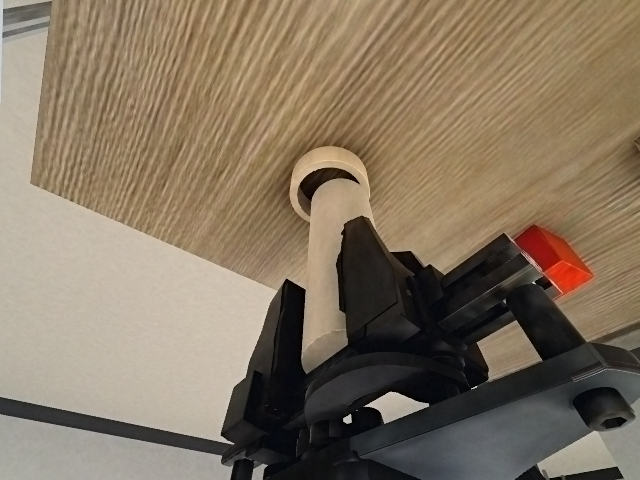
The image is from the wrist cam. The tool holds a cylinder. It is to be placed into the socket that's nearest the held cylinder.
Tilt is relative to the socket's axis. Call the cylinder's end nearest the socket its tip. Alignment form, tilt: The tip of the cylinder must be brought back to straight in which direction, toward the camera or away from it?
The tip must be brought back 7° toward the camera.

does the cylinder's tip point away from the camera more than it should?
yes

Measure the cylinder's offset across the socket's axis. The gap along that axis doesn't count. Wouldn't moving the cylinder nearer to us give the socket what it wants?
Yes

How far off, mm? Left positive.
-5.1 mm

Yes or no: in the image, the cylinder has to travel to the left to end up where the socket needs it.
Yes

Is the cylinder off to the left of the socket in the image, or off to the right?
It's off to the right.
